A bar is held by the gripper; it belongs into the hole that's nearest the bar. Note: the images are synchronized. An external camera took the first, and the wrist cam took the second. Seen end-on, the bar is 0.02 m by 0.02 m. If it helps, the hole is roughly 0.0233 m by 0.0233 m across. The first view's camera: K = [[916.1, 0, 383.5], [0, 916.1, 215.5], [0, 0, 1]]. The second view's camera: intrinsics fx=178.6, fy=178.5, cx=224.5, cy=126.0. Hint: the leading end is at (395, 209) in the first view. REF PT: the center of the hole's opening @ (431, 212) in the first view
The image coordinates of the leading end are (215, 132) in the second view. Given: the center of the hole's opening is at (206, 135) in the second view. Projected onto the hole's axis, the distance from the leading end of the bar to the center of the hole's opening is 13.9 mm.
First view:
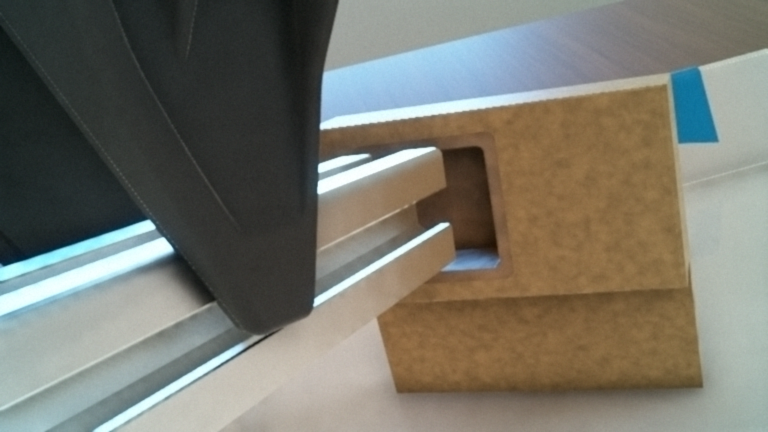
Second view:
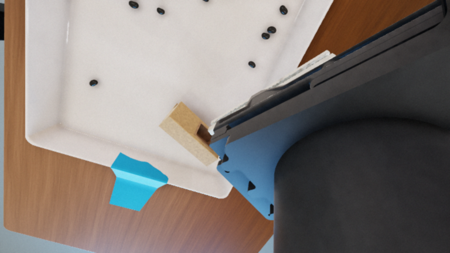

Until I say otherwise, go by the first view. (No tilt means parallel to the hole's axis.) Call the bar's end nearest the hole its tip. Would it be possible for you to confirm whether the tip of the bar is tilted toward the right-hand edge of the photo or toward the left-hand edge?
It is tilted toward the right-hand edge.
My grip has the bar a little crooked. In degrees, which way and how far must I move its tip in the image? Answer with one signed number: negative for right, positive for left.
6°
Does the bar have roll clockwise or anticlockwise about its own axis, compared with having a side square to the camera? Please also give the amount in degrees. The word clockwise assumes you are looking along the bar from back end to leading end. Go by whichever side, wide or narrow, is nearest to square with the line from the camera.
20 degrees clockwise
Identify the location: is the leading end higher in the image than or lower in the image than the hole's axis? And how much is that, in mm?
3.9 mm higher
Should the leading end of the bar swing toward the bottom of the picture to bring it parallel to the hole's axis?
No
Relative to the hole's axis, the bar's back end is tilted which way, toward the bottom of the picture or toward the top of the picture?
Up
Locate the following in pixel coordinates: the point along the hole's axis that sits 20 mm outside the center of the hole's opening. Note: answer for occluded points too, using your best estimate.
(399, 241)
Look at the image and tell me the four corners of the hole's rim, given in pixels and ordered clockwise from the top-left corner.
(364, 158), (482, 144), (500, 267), (384, 274)
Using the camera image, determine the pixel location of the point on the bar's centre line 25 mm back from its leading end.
(329, 242)
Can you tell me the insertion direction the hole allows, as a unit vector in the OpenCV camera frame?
[0.32, -0.25, 0.91]
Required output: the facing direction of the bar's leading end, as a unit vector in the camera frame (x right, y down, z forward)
[0.41, -0.20, 0.89]
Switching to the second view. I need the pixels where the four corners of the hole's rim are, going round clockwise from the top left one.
(201, 123), (215, 136), (211, 148), (196, 134)
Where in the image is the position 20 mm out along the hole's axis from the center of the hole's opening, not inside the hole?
(219, 125)
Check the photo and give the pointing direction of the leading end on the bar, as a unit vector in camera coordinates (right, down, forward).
[-0.78, 0.45, 0.44]
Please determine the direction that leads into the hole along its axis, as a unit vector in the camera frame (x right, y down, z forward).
[-0.73, 0.54, 0.42]
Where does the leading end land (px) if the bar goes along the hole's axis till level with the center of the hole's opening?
(206, 138)
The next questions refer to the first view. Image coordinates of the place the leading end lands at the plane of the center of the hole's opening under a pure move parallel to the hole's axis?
(418, 191)
